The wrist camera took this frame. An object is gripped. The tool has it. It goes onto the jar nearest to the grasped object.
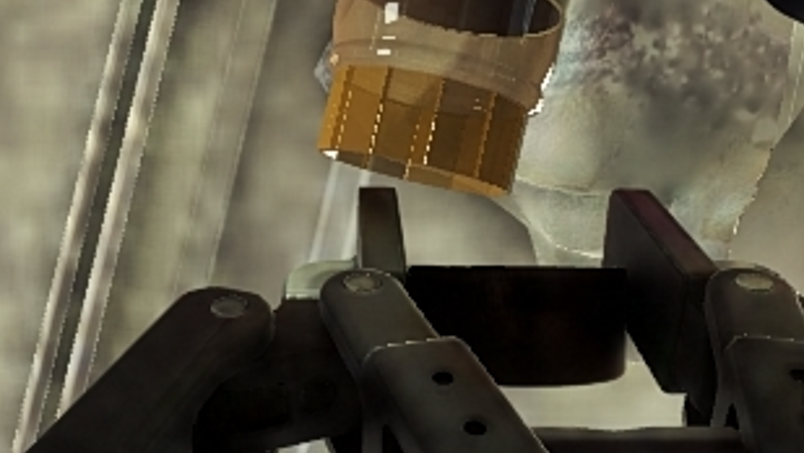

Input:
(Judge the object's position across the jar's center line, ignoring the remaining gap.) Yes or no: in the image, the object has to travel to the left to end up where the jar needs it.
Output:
Yes

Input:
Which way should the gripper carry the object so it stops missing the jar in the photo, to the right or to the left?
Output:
It should carry it to the left.

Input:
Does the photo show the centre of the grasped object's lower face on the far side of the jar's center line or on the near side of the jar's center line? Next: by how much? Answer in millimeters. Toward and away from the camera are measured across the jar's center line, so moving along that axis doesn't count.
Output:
Can't tell exactly from this view: somewhere between 7.0 mm to the near side and 12.0 mm to the far side. A closer look or another angle would help.

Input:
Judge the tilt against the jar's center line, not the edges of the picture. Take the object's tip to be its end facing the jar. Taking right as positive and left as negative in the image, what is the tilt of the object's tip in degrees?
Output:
-12°

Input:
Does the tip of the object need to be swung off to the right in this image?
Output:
Yes.
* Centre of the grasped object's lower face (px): (504,266)
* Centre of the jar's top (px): (414,173)
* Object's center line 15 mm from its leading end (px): (504,346)
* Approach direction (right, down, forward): [0.22, -0.97, 0.04]
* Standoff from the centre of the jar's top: 13.7 mm
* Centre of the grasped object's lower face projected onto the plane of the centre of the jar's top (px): (520,195)
